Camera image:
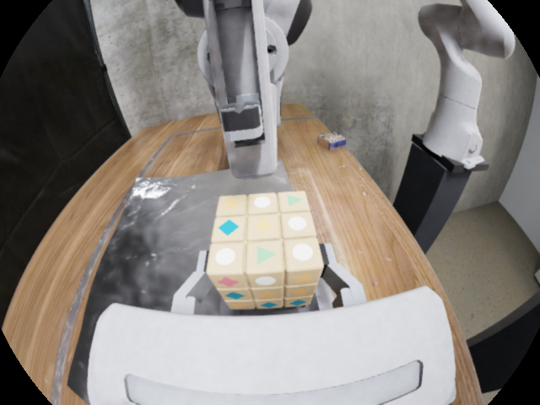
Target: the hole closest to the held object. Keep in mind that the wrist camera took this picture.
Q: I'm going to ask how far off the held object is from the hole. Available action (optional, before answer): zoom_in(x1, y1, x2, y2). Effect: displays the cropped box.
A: zoom_in(180, 215, 370, 405)
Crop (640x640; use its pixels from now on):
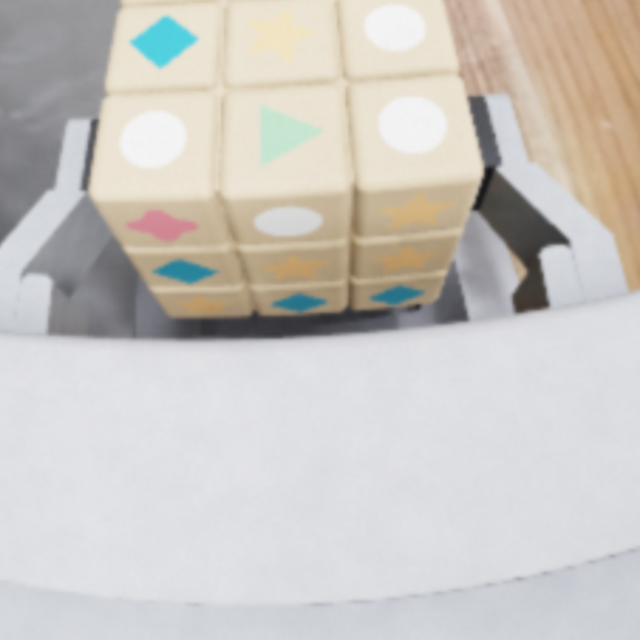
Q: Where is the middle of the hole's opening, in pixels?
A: (296, 227)
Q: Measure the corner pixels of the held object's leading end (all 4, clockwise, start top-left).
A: (180, 104), (402, 90), (437, 304), (166, 319)
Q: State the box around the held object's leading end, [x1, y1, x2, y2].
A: [166, 90, 437, 319]
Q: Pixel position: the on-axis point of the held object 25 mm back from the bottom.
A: (289, 140)
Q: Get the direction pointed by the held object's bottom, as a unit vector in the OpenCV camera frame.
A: [0.04, 0.74, 0.68]
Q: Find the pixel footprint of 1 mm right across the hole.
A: 3.7
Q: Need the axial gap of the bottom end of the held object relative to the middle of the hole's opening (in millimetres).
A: 34.7 mm
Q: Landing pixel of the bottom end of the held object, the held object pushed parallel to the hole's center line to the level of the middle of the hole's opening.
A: (307, 262)
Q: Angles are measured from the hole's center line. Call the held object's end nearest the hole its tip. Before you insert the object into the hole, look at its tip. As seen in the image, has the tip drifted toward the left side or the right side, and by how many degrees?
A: The left side, 2 degrees
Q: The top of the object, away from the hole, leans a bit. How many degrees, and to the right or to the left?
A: 2° to the right
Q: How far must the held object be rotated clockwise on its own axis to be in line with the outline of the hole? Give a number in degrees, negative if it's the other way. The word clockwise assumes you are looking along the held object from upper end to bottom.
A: -3
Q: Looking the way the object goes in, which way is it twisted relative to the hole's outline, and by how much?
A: Clockwise, 3°
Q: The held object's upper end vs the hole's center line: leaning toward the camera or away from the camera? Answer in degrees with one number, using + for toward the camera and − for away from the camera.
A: 3
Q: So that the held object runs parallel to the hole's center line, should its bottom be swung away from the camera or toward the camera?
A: Toward
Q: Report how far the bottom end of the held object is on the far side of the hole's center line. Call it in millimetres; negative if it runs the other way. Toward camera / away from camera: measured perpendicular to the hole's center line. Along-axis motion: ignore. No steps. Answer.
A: -11.3
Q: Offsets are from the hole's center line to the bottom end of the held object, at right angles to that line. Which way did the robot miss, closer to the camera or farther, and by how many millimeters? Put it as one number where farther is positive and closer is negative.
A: -11.3 mm
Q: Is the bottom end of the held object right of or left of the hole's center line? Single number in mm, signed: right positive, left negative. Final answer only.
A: 1.0
